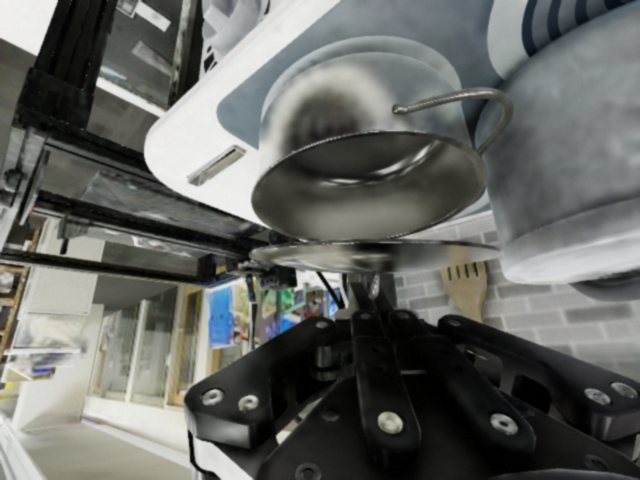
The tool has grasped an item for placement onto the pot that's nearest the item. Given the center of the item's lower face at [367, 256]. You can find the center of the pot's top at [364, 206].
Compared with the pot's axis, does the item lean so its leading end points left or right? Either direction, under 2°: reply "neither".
Right
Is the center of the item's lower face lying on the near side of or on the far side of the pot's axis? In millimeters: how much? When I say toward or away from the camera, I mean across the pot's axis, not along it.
0 mm
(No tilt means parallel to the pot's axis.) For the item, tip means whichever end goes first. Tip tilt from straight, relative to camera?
12° toward the camera.
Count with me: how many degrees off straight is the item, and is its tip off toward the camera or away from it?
12 degrees, toward the camera.
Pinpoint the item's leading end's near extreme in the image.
[362, 238]
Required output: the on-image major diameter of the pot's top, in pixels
235 px
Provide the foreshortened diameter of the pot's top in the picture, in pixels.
110 px
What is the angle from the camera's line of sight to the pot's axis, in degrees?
64°
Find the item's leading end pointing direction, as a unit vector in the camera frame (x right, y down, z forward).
[0.01, -0.99, 0.15]
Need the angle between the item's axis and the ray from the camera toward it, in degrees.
84°
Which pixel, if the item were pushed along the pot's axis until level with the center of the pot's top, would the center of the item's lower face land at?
[362, 207]
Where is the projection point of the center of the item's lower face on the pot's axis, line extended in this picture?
[369, 256]
